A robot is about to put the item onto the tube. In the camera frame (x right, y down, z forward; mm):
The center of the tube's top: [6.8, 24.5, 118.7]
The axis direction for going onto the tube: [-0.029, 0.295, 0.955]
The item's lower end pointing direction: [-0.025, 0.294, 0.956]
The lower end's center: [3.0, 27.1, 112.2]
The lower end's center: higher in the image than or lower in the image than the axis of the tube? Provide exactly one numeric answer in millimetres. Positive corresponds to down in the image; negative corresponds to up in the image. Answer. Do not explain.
4.4
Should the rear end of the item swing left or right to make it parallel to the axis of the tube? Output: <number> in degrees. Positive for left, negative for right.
0
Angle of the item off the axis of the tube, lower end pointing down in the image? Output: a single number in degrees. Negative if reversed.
0
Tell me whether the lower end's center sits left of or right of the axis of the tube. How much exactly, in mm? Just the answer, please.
3.9 mm left
